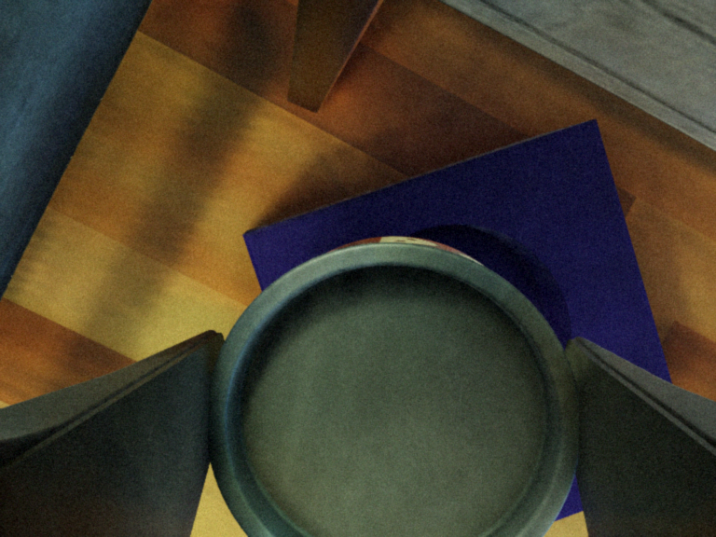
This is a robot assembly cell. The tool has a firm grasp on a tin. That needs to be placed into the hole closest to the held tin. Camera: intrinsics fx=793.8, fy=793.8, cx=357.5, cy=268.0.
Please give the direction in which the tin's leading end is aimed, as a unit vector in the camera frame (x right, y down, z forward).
[0.07, -0.13, 0.99]
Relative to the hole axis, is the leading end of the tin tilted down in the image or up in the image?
up
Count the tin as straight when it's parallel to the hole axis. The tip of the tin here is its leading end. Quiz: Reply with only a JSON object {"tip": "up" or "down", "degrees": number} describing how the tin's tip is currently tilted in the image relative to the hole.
{"tip": "up", "degrees": 3}
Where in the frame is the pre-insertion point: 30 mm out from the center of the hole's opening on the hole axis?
(487, 366)
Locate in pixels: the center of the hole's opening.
(456, 343)
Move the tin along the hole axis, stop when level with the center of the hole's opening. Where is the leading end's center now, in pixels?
(372, 349)
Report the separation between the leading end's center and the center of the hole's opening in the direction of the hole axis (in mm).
37.3
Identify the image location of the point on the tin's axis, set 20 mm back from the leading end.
(392, 408)
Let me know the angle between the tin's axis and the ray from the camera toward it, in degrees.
16
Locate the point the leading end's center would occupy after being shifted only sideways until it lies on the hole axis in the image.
(496, 372)
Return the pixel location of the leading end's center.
(394, 380)
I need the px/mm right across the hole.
3.7
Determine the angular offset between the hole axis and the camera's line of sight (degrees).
16
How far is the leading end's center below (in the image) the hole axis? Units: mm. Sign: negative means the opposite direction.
1.1
